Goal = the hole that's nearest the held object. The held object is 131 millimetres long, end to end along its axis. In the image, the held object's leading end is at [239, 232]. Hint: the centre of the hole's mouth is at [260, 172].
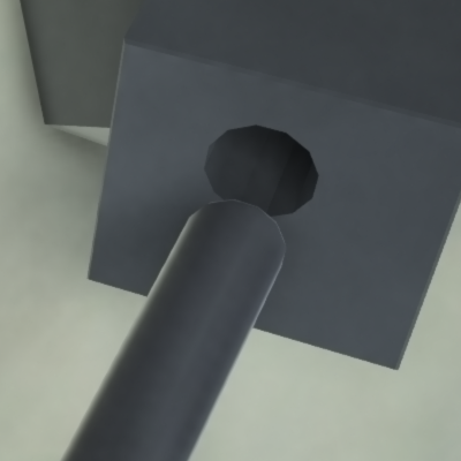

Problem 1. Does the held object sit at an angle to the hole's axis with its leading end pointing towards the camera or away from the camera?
towards
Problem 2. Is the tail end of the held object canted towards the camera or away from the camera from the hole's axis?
away
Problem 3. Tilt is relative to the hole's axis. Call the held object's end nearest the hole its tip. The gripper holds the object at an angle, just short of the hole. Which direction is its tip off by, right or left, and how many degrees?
Right, 3 degrees
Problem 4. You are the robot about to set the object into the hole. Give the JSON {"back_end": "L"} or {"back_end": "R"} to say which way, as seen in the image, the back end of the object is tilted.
{"back_end": "L"}
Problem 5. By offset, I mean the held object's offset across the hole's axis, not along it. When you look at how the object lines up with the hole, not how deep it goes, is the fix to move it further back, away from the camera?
Yes
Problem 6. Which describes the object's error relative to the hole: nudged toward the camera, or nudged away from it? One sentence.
It's nudged toward the camera.
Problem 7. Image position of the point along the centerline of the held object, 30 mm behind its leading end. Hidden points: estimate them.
[143, 425]
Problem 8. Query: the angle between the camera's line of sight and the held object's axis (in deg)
44°
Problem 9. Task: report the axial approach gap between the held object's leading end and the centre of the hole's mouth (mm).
17.6 mm
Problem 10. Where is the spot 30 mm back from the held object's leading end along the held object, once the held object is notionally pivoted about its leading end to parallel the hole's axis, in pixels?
[160, 424]
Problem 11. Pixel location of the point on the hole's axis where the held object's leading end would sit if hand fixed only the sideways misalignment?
[220, 268]
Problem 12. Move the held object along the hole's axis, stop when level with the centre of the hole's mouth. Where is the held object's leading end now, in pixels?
[279, 136]
